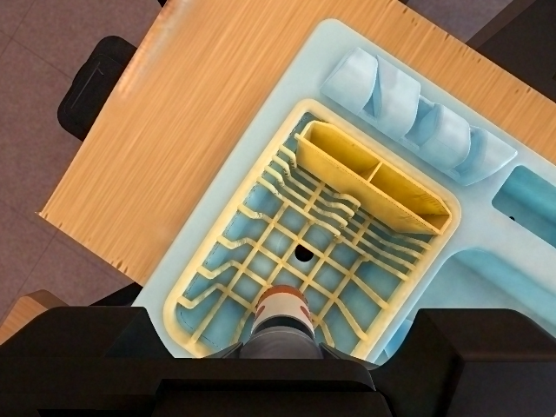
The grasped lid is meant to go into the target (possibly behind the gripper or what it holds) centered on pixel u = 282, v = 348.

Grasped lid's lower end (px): (280, 358)
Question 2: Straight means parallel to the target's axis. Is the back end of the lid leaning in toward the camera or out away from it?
away
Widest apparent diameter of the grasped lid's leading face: 76 px
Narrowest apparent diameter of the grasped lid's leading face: 62 px
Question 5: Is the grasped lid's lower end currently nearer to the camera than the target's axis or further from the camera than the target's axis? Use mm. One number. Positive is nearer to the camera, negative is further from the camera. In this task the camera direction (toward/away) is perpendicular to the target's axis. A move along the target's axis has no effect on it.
+8.8
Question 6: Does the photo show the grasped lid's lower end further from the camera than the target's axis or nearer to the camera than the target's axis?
Nearer
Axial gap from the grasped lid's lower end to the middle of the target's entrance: 23.1 mm
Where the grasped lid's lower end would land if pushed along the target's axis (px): (281, 334)
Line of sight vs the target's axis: 31°
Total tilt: 13°
